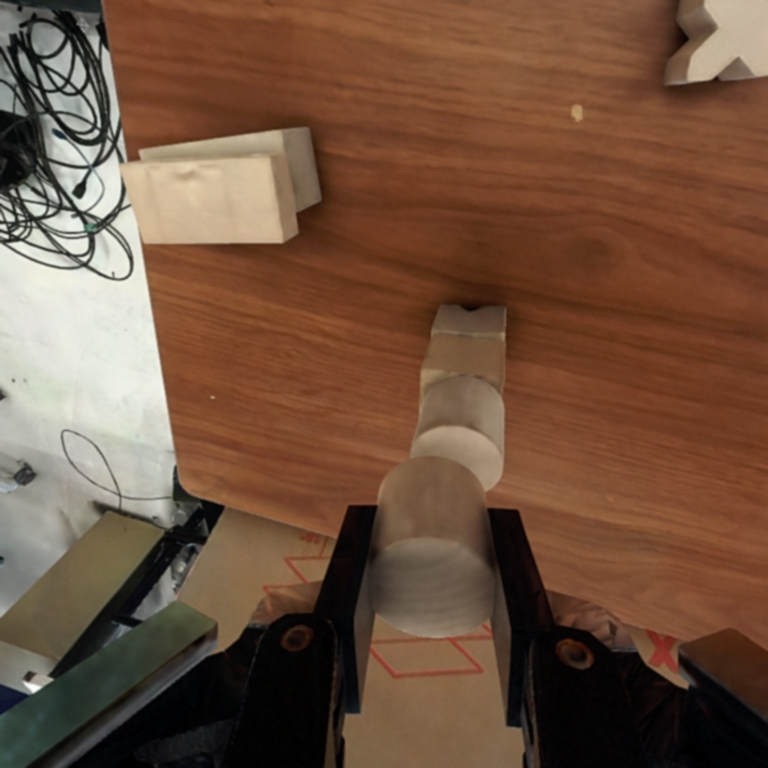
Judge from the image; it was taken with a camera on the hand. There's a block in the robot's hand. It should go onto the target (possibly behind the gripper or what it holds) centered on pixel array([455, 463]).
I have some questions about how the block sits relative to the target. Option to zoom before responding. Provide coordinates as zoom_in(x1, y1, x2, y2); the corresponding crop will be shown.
zoom_in(290, 310, 590, 610)
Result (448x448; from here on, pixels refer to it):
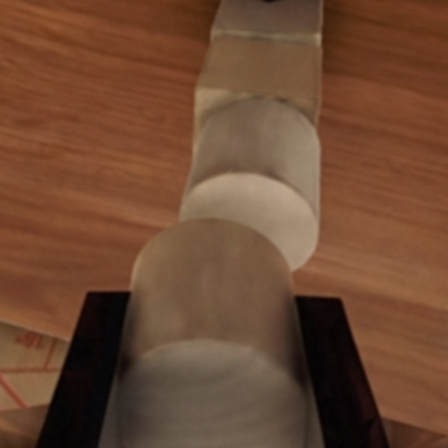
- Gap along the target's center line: 20.0 mm
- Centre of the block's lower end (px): (211, 284)

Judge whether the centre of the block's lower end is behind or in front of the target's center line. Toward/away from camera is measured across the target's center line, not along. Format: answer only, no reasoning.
In front

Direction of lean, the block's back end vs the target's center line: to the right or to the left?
Right

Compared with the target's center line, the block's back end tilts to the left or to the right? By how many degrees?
Right, 7 deg
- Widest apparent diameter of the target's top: 141 px
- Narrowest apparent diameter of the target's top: 106 px
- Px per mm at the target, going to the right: 5.0
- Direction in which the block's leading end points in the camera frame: [0.10, -0.41, 0.91]
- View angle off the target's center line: 41 deg

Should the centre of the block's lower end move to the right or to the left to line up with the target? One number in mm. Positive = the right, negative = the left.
+4.6
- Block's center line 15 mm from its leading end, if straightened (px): (198, 351)
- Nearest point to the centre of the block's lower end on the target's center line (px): (235, 302)
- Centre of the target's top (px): (246, 229)
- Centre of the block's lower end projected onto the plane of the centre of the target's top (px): (225, 213)
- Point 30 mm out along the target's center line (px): (228, 346)
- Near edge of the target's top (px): (257, 174)

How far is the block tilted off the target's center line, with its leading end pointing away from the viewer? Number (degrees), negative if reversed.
+8

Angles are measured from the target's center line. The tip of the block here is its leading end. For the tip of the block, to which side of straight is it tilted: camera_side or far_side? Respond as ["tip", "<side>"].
["tip", "far_side"]
